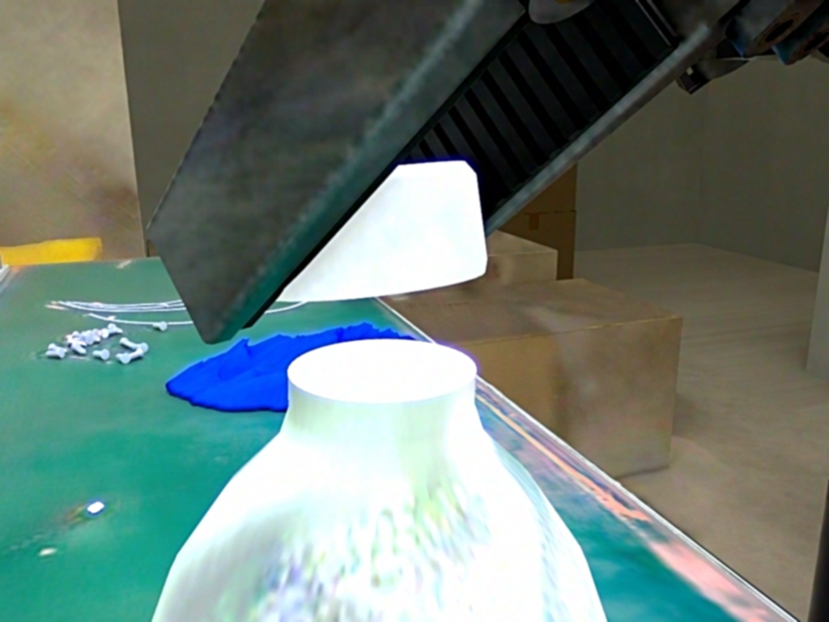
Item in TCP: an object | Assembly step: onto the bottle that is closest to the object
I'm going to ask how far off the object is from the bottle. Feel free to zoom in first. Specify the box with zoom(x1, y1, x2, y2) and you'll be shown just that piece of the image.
zoom(150, 170, 490, 510)
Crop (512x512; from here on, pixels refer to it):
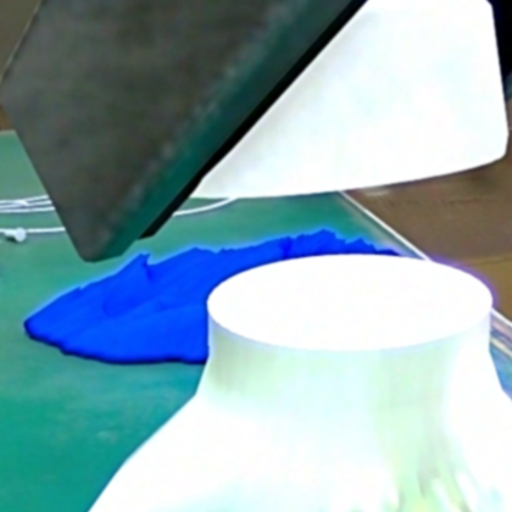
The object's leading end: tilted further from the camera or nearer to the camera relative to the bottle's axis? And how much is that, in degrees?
nearer, 6.6°
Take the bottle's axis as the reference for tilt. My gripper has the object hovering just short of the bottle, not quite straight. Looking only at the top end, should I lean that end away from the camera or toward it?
Toward the camera.
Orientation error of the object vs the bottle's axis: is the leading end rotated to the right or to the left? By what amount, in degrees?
right, 5.7°
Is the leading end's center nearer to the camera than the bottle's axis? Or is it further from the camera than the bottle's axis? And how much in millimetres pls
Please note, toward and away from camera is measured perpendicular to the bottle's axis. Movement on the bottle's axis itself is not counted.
further, 1.3 mm
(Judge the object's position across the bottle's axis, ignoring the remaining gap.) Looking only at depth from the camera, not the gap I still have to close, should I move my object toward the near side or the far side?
Toward the near side.
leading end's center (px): [337, 168]
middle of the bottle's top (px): [350, 296]
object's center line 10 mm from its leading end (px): [326, 73]
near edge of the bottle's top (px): [351, 350]
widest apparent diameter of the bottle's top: 283 px
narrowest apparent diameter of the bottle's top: 94 px
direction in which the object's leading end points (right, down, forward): [0.11, 0.98, 0.15]
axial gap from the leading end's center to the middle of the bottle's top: 13.7 mm
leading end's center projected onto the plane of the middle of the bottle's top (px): [339, 293]
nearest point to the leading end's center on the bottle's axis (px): [348, 171]
